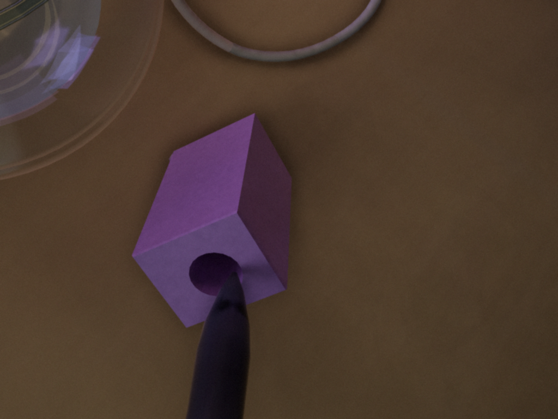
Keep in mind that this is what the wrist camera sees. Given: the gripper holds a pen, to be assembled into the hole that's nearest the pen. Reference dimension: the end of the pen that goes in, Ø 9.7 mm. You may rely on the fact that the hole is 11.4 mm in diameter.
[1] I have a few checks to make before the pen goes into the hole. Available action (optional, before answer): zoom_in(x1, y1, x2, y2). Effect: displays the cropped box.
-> zoom_in(130, 160, 340, 370)
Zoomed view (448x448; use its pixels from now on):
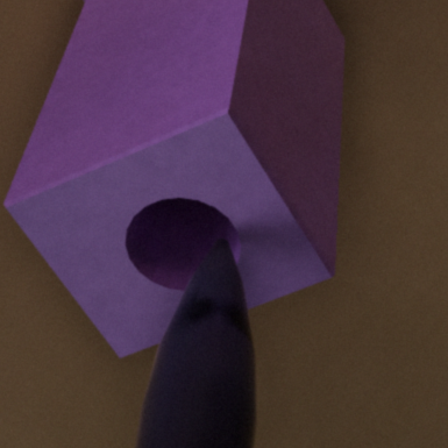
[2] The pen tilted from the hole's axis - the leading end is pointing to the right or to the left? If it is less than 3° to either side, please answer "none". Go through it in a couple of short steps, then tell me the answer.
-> Leading end at (222, 244)
20 mm back along its center line: (202, 394)
If it were straight, that would be at (199, 386)
The difference has a component of 4.4 px to the right
At about 11.8 px/mm, that's 4.4 / 11.8 = 0.4 mm
Its back end leans asin(0.4 / 20) = 1° that way, so its leading end points to the left
=> none
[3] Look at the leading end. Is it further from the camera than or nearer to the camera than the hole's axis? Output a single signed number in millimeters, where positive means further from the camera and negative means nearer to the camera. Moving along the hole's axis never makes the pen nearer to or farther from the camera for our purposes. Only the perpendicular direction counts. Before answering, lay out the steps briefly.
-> Leading end at (222, 244), hole at (183, 245)
Gap along the axis ≈ 1.7 mm
Pushed straight in, it lands at (223, 233)
Its miss has a component of 18.4 px nearer to the camera
Scale that way ≈ 8.1 px/mm
Offset = 18.4 / 8.1 = 2.3 mm
=> -2.3
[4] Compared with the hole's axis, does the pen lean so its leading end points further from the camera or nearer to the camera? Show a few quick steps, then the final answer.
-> Leading end at (222, 244)
20 mm back along its center line: (202, 394)
If it were straight, that would be at (199, 386)
The difference has a component of 7.2 px further from the camera
At about 8.75 px/mm, that's 7.2 / 8.75 = 0.8 mm
Its back end leans asin(0.8 / 20) = 2° that way, so its leading end points nearer to the camera
=> nearer
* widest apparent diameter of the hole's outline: 115 px
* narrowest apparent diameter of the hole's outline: 91 px
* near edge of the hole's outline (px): (191, 198)
